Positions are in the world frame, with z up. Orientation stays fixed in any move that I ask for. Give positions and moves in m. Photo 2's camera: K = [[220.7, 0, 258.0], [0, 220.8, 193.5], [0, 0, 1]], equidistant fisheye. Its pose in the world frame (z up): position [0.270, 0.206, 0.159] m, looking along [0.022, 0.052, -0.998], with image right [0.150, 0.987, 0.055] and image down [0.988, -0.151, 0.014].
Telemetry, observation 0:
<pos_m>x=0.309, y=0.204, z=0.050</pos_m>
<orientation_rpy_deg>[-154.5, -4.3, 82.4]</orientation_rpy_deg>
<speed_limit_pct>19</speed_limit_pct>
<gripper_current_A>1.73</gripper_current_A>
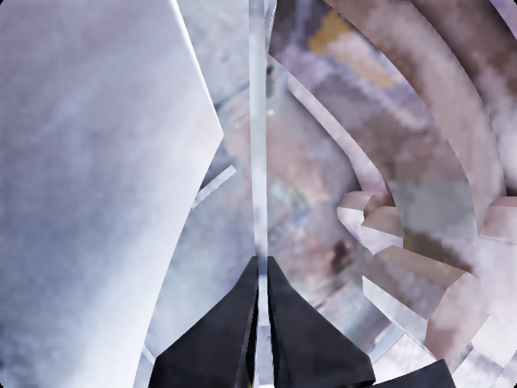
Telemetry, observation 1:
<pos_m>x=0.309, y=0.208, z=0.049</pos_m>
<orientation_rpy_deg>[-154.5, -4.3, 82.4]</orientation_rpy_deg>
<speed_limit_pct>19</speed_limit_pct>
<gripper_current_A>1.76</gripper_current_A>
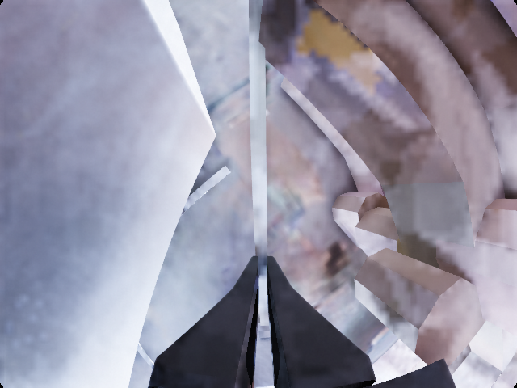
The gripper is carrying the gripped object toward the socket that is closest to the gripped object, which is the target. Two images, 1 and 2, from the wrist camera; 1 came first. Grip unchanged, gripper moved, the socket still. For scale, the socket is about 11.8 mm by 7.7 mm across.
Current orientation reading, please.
[-154.5, -4.3, 82.4]
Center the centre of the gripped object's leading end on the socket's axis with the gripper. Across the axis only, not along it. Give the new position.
x=0.311, y=0.209, z=0.053
